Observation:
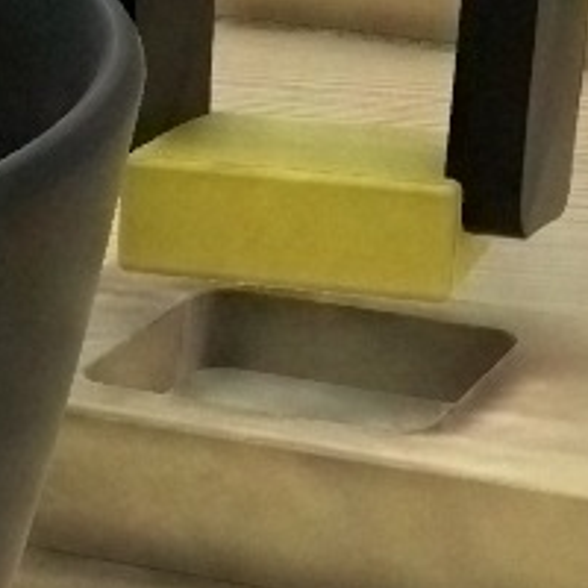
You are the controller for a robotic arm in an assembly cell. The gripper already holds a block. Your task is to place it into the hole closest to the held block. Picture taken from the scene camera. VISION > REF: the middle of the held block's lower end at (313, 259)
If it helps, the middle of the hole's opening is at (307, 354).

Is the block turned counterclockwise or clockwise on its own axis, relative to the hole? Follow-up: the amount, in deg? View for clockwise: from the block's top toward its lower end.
7° counterclockwise
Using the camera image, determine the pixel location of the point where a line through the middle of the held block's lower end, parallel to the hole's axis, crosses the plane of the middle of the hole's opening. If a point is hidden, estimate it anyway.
(307, 355)
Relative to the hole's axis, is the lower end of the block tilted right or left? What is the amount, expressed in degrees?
0°
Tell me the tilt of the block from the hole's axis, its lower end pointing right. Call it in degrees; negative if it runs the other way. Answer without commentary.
0
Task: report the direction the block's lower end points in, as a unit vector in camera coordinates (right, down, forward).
[-0.06, 0.96, 0.26]
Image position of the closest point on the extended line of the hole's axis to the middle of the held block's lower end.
(313, 258)
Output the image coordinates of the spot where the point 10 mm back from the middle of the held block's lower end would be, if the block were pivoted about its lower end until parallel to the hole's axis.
(319, 154)
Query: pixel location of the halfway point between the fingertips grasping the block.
(317, 213)
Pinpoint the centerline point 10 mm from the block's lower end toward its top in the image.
(320, 153)
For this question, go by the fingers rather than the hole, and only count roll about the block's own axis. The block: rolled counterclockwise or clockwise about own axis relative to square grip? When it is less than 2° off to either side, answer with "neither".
counterclockwise
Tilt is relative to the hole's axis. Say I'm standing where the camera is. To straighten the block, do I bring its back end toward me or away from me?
Toward
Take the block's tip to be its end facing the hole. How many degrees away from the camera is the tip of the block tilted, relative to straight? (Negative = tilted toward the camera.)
-4°
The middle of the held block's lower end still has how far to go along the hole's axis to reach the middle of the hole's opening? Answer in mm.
9.4 mm
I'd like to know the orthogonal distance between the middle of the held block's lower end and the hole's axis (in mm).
0.3
